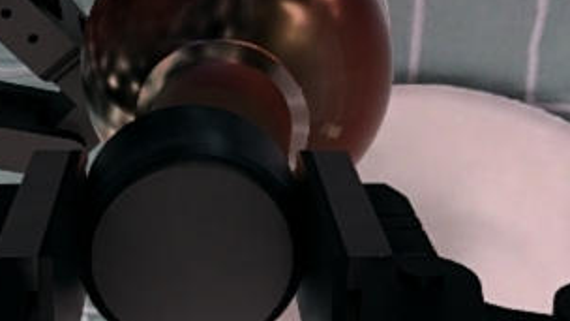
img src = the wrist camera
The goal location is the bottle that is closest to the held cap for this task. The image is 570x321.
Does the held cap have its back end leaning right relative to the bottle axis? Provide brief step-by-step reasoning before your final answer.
Leading end at [190, 204]
10 mm back along its center line: [191, 236]
If it were straight, that would be at [180, 237]
The difference has a component of 9.6 px right
At about 7.43 px/mm, that's 9.6 / 7.43 = 1.3 mm
Its back end leans asin(1.3 / 10) = 7° that way, so its leading end points left
Final answer: Yes
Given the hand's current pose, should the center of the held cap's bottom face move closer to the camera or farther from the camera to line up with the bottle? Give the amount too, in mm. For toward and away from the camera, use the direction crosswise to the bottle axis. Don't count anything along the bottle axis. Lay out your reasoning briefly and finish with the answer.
Leading end at [190, 204], bottle at [212, 158]
Gap along the axis ≈ 25.0 mm
Pushed straight on, it lands at [209, 135]
Its miss has a component of 20.8 px closer to the camera
Scale that way ≈ 5.54 px/mm
Offset = 20.8 / 5.54 = 3.8 mm
Final answer: 3.8 mm farther
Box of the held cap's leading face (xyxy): [83, 104, 296, 298]
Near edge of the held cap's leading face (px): [215, 106]
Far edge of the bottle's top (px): [195, 223]
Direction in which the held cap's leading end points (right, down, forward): [-0.02, -0.31, 0.95]
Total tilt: 8 deg
